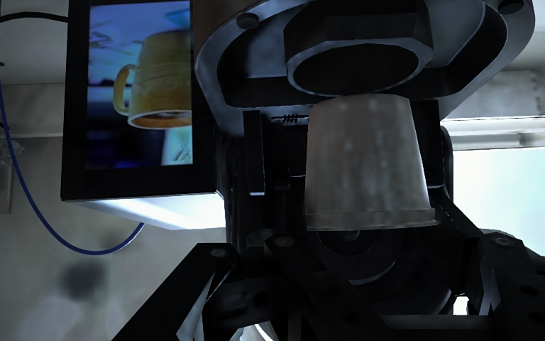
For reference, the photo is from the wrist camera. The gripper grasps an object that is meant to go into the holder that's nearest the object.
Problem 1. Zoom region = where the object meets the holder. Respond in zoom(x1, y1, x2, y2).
zoom(190, 0, 520, 330)
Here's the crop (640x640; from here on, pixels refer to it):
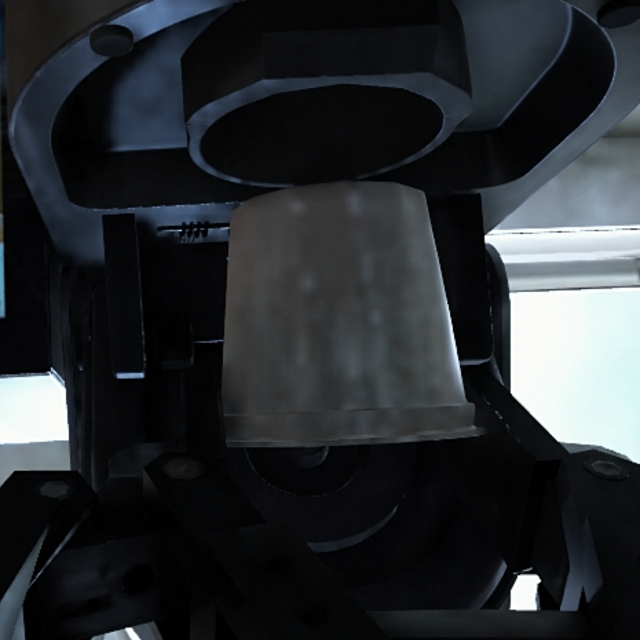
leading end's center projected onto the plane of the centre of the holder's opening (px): [320, 140]
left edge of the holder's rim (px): [202, 155]
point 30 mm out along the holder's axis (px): [334, 288]
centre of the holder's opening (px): [318, 138]
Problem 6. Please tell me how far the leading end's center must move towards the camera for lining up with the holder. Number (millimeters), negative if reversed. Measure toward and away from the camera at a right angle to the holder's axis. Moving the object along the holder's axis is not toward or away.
0.9
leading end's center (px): [326, 204]
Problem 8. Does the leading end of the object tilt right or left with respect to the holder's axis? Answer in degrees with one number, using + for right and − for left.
2.0
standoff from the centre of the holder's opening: 13.3 mm
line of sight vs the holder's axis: 66.7°
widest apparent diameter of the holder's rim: 244 px
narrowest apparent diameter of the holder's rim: 96 px
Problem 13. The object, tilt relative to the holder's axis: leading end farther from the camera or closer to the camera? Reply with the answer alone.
closer
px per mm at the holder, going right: 5.3
